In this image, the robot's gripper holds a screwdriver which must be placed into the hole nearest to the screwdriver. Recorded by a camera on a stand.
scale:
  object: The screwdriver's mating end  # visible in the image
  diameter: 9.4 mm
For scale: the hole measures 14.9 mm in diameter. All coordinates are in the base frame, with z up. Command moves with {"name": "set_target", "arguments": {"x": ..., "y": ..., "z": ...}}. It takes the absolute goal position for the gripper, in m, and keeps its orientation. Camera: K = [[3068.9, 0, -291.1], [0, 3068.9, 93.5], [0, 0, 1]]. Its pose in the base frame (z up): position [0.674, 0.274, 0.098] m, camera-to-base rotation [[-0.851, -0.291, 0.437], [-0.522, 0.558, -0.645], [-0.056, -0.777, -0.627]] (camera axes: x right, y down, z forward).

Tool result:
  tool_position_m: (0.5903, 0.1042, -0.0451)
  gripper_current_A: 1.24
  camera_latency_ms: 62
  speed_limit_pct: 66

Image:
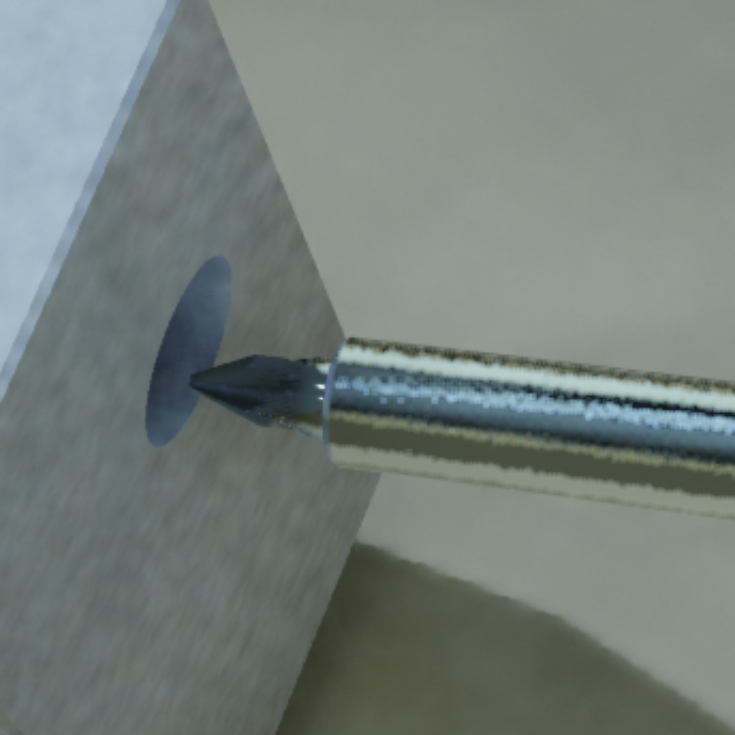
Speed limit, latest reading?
66%
